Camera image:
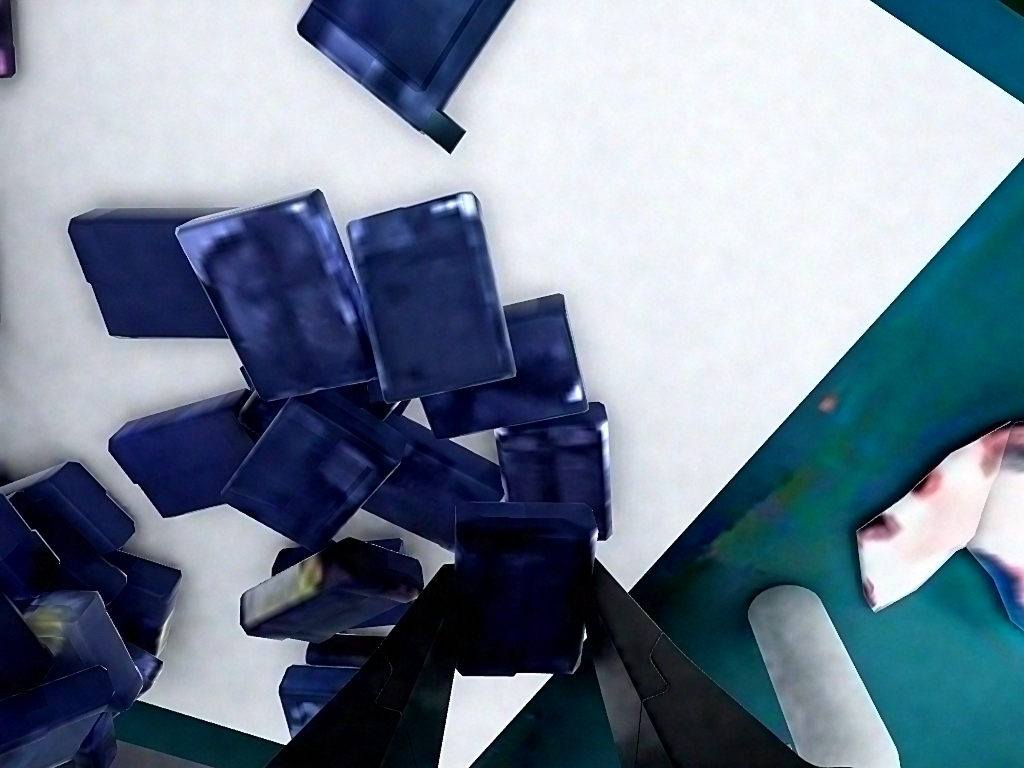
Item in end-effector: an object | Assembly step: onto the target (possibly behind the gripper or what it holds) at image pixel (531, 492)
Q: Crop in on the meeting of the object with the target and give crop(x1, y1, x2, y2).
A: crop(330, 360, 700, 730)
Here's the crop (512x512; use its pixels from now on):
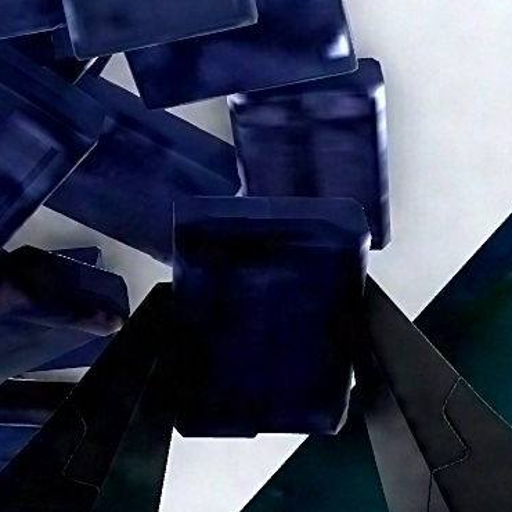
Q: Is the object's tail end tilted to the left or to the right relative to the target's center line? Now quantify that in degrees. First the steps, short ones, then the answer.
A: Leading end at (259, 293)
10 mm back along its center line: (262, 332)
If it were straight, that would be at (257, 336)
The difference has a component of 5.0 px to the right
At about 5.53 px/mm, that's 5.0 / 5.53 = 0.9 mm
Its tail end leans asin(0.9 / 10) = 5° that way, so its leading end points to the left
Final answer: right, 5 degrees
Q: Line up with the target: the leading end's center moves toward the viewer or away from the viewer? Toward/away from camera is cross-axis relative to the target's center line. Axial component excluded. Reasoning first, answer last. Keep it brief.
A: Leading end at (259, 293), target at (279, 183)
Gap along the axis ≈ 30.2 mm
Pushed straight on, it lands at (264, 190)
Its miss has a component of 6.8 px away from the viewer
Scale that way ≈ 3.48 px/mm
Offset = 6.8 / 3.48 = 2.0 mm
Final answer: toward
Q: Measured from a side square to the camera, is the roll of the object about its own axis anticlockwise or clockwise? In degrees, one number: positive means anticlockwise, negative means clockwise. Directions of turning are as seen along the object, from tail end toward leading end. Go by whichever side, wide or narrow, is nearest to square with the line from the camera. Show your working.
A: Across its leading end, its midline runs from (172, 293) to (345, 294)
Square to the camera, that would run from (172, 301) to (346, 286)
So it's rolled about 7° clockwise
Final answer: -7
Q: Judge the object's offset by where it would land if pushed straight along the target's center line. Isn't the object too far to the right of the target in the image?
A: No
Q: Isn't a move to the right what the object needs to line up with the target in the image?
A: Yes
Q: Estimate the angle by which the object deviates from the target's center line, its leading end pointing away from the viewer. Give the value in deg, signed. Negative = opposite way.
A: 5
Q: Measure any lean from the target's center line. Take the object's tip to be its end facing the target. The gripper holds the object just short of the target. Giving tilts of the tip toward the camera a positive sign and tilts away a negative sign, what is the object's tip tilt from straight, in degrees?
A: -5°
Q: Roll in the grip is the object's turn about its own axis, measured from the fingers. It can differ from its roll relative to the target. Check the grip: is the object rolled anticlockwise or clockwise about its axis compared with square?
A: clockwise
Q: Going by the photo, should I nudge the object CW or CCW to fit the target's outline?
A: Nudge it 9° CCW.
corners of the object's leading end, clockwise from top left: (173, 191), (358, 194), (334, 382), (171, 383)
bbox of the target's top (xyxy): [232, 95, 320, 260]
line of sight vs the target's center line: 40 degrees
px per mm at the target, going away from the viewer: 3.5
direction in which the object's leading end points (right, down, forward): [-0.05, -0.41, 0.91]
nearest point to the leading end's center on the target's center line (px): (277, 287)
